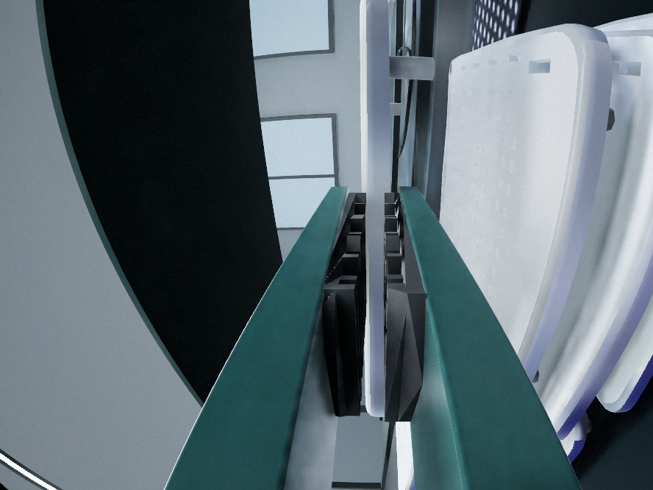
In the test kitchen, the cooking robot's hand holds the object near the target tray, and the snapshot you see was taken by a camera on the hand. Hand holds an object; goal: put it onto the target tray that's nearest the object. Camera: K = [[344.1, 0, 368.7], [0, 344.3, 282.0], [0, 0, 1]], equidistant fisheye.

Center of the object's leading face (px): (411, 199)
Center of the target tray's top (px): (472, 204)
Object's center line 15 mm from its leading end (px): (372, 199)
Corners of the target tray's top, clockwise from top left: (448, 54), (592, 15), (481, 446), (433, 261)
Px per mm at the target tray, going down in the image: 2.7
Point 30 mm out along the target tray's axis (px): (390, 201)
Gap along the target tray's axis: 21 mm
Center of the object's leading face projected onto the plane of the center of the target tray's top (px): (465, 201)
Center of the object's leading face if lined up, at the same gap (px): (414, 201)
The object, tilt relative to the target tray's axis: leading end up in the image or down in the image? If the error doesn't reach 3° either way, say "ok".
ok
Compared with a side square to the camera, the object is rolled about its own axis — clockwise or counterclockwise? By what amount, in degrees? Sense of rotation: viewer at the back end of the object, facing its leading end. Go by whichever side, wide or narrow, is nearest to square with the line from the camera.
Clockwise, 8°
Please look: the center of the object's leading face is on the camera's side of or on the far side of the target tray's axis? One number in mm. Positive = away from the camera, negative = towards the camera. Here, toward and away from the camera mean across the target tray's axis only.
10
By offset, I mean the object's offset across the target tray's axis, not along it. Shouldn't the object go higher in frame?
No
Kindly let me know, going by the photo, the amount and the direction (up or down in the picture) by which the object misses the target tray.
Up, 1 mm
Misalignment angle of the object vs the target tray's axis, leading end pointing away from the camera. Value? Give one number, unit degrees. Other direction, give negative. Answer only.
1
